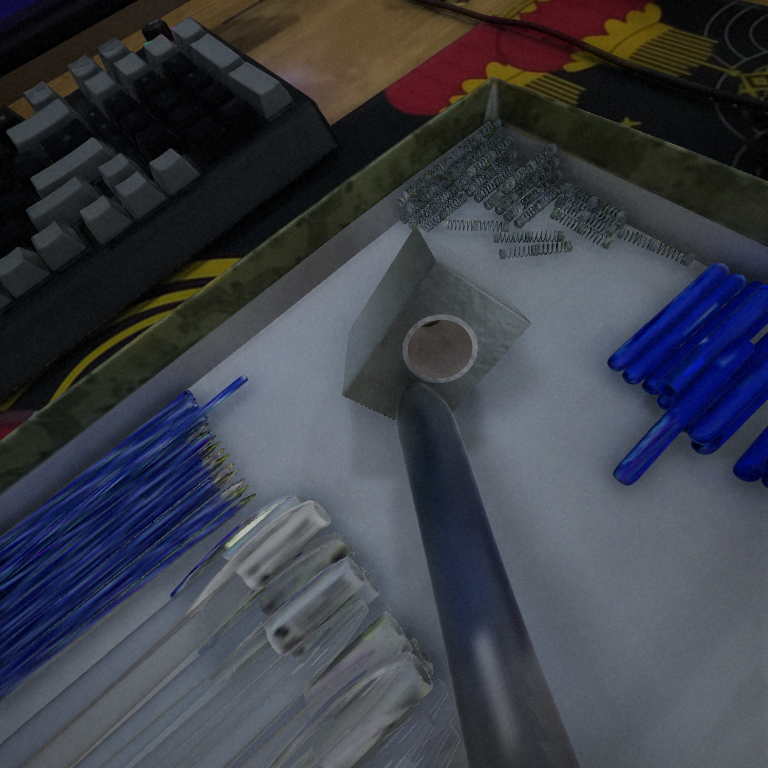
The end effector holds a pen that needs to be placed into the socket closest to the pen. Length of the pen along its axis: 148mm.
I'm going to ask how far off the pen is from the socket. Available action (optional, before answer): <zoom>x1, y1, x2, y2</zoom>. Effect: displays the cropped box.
<zoom>330, 280, 630, 580</zoom>
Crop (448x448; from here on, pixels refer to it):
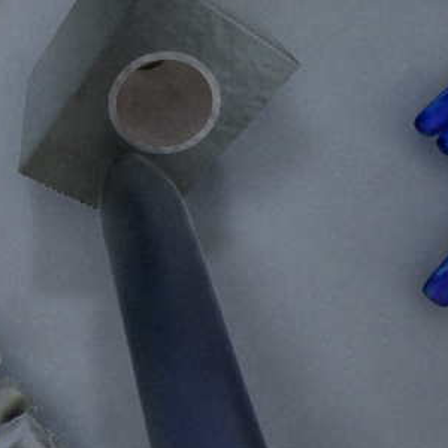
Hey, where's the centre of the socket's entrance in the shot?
(164, 105)
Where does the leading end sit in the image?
(127, 166)
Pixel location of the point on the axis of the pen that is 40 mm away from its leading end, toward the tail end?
(193, 390)
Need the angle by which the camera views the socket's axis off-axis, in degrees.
30 degrees
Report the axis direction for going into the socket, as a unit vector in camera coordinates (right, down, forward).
[-0.04, -0.54, 0.84]
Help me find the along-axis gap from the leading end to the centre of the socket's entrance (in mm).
3.3 mm
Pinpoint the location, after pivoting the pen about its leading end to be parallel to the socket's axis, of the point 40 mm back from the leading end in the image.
(167, 377)
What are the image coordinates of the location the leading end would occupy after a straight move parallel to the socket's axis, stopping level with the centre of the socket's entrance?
(125, 155)
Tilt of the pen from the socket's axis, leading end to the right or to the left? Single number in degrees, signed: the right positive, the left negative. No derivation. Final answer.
-3
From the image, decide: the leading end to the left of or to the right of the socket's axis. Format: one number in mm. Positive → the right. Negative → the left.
-8.3
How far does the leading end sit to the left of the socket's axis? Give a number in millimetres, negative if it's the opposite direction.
8.3
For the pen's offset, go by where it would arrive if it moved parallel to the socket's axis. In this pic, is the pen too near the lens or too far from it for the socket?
Too far
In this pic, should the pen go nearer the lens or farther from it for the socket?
Nearer
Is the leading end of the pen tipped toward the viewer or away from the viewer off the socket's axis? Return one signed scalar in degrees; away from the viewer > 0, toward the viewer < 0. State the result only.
-5
